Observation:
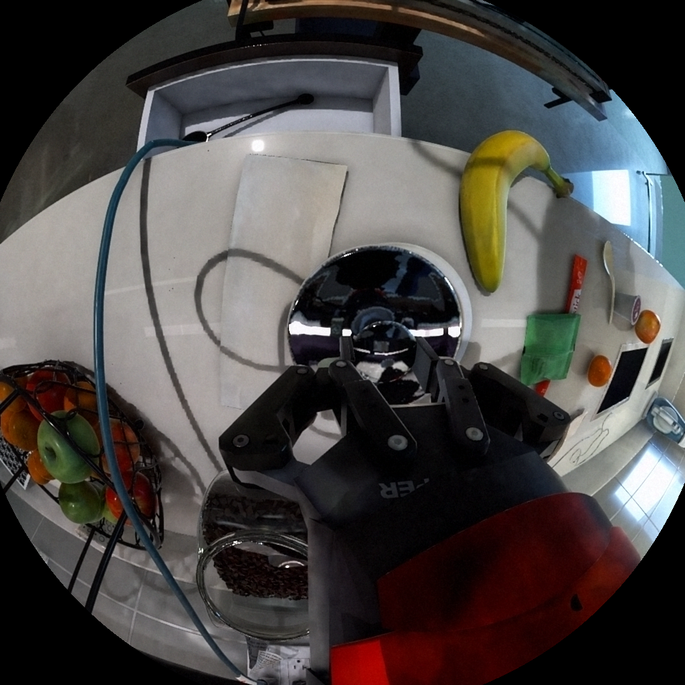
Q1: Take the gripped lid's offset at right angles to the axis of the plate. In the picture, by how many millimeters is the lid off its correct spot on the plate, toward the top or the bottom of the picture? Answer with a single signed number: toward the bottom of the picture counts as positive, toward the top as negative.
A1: -8.4 mm

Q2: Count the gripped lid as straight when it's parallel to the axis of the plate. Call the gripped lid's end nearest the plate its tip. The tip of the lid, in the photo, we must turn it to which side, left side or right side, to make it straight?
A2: left

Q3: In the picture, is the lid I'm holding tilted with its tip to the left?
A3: No

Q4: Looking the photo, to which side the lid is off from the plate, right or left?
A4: Left
